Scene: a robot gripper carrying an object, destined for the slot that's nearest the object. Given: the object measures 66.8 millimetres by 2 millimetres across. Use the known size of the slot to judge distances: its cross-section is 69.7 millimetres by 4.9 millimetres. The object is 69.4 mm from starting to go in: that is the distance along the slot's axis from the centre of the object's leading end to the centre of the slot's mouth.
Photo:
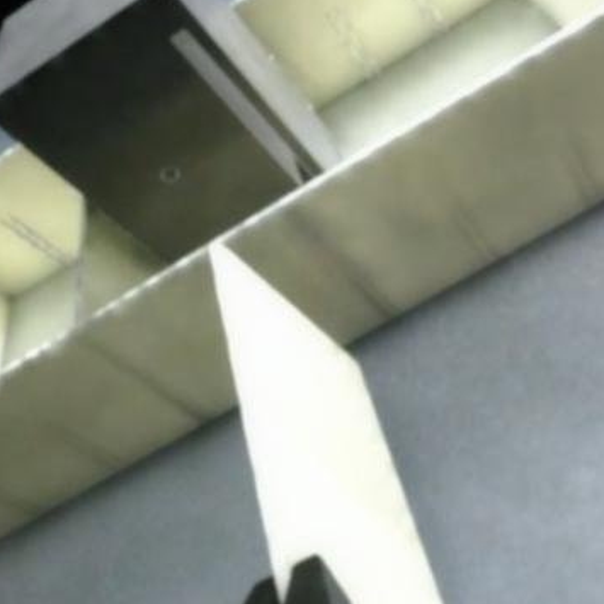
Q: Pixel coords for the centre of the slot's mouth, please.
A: [253, 120]
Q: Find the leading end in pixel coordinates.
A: [292, 311]
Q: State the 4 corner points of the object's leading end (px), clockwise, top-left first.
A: [208, 245], [217, 240], [356, 361], [349, 365]
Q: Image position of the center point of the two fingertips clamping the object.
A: [305, 599]
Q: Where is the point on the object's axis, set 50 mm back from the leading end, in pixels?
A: [369, 573]
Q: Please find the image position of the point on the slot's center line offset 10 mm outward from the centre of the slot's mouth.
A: [259, 140]
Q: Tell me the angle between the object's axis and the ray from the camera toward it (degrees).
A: 59°
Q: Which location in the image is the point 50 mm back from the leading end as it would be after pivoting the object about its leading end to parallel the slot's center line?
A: [358, 565]
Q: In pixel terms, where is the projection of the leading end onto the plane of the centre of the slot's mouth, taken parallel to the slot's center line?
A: [245, 127]
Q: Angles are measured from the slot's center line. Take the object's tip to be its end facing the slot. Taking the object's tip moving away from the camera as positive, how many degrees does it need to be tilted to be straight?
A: 6°
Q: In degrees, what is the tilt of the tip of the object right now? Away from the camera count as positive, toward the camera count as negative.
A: -6°
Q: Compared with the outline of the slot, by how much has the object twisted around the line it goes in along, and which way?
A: Clockwise, 2°.
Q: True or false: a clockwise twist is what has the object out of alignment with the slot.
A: True
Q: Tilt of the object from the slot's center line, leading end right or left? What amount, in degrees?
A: Left, 2°
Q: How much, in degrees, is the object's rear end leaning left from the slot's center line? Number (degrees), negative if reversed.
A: -2
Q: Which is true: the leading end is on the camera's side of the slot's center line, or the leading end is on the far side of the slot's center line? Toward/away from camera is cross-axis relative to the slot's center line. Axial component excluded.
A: Far side
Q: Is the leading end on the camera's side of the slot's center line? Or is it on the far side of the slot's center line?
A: Far side
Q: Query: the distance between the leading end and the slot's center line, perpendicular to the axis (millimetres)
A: 3.3 mm
